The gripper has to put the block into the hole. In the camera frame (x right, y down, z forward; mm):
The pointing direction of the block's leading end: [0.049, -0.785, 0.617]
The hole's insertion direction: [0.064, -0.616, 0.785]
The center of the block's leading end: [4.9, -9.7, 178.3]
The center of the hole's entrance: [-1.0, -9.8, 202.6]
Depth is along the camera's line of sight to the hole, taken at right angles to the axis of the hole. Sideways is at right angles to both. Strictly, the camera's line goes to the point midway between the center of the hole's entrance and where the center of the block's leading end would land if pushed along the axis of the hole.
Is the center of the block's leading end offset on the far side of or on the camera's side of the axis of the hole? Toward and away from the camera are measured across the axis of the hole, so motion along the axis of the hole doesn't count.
camera's side

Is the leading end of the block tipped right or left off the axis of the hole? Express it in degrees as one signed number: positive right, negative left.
-2

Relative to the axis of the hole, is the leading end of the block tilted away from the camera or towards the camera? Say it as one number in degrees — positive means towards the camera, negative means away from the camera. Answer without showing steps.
+14

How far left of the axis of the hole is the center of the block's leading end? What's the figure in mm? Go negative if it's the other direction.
-6.0
